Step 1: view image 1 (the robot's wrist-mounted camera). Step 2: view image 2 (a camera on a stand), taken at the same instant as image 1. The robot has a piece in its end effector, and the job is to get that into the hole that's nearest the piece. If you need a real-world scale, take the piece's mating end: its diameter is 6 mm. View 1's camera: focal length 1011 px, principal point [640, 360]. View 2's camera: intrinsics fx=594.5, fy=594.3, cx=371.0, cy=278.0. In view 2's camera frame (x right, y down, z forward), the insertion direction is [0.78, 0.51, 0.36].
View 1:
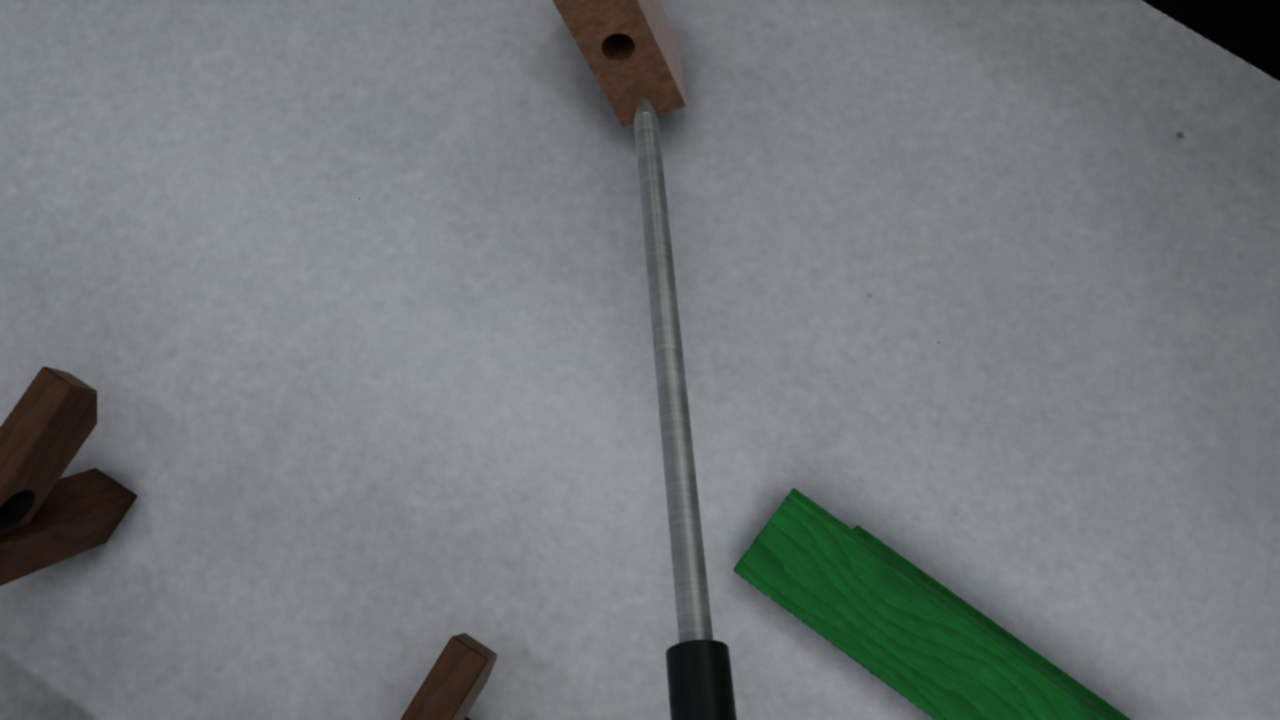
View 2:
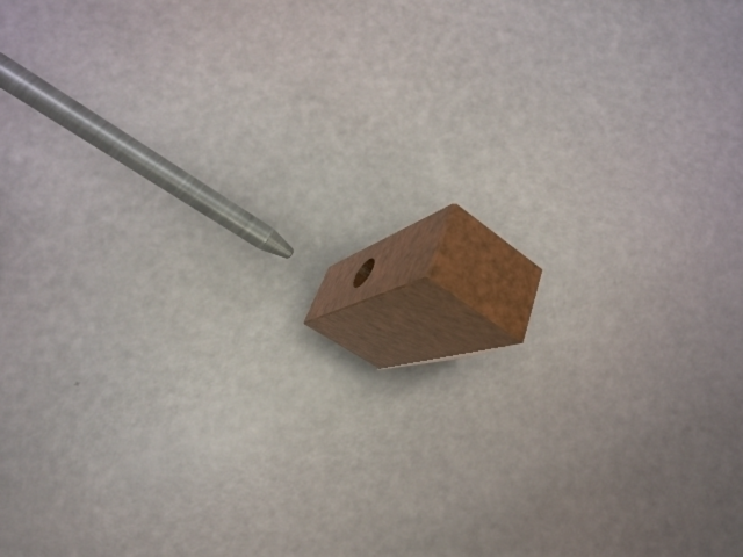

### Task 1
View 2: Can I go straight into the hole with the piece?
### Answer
No. Shift the piece 6 mm toward the top of the picture and 3 mm to the near side. Then push it straight in.
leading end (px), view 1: [644, 101]
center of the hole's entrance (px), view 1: [618, 47]
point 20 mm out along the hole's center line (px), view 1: [622, 101]
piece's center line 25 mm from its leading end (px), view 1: [651, 174]
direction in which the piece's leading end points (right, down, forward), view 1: [-0.06, -0.83, 0.55]
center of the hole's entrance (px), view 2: [363, 272]
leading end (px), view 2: [291, 254]
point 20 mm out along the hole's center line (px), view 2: [296, 228]
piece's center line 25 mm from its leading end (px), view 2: [198, 195]
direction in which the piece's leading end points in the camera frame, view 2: [0.78, 0.51, 0.36]
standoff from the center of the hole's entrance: 17 mm
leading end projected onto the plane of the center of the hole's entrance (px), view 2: [348, 290]
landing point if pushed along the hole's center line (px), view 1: [639, 56]

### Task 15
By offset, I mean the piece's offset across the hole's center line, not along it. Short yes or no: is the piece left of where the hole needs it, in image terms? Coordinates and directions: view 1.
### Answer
No

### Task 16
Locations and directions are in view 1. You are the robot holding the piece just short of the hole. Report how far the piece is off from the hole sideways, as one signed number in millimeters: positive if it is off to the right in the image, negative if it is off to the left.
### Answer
+5 mm
